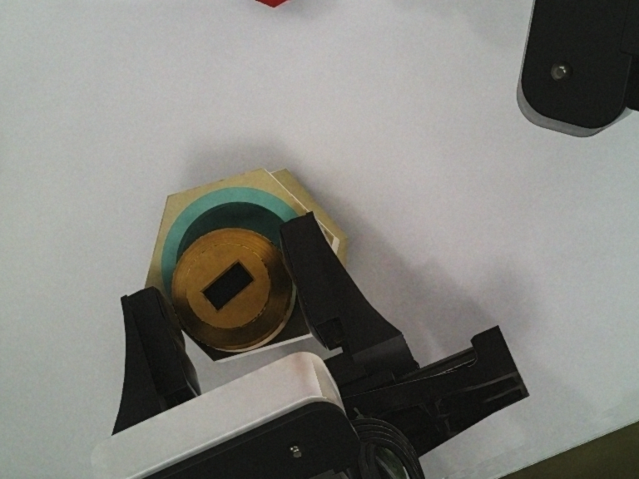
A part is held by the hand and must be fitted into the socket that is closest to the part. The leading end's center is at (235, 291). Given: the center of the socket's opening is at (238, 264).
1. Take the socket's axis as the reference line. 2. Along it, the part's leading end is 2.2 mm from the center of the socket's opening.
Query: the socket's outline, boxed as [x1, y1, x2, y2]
[176, 201, 300, 326]
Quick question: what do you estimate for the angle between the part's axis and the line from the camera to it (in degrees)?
12°
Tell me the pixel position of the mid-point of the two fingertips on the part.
(222, 269)
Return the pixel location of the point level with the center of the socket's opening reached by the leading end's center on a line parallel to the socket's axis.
(236, 291)
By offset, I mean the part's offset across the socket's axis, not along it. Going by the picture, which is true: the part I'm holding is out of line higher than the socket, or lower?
lower
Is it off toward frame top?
No
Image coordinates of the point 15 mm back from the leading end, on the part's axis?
(228, 286)
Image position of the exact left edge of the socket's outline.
(176, 264)
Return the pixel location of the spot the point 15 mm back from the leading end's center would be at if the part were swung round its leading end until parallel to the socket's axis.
(230, 289)
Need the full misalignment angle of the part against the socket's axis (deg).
4°
